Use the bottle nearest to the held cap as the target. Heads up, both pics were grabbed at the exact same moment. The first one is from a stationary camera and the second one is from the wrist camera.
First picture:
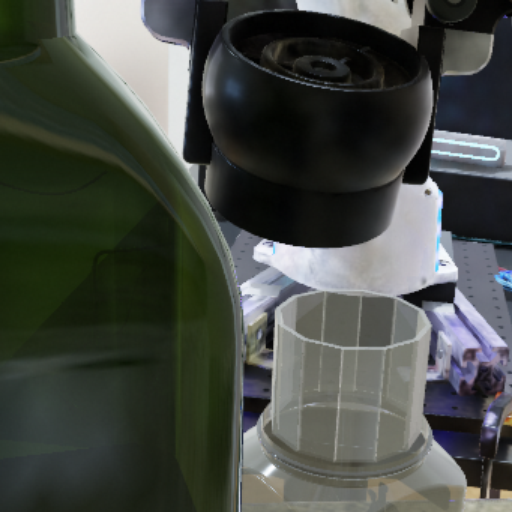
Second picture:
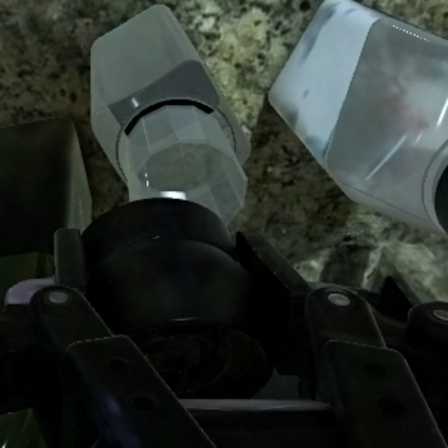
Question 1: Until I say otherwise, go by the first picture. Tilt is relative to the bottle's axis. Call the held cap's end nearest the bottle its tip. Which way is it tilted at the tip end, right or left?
left
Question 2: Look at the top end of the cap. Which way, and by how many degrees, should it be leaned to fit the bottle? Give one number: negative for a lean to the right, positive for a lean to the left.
+6°
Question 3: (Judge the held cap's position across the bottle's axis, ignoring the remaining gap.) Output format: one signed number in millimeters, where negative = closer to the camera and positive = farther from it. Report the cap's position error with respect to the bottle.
-4.9
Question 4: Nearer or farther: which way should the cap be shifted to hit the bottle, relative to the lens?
Farther
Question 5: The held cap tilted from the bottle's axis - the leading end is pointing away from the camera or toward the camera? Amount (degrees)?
away, 13°
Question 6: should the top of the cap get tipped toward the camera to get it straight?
no
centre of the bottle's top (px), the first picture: (353,317)
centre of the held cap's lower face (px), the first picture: (300,197)
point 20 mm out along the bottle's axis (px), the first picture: (358,245)
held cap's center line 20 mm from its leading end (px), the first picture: (313,124)
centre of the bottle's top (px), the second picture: (187,191)
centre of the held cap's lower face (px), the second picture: (151,252)
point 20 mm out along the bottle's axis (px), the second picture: (197,222)
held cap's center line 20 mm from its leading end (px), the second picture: (163,310)
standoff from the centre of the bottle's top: 33.2 mm
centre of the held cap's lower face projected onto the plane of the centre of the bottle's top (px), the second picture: (142,196)
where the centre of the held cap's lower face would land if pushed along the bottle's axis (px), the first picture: (294,320)
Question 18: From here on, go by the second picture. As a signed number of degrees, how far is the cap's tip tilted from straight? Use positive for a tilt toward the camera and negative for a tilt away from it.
+14°
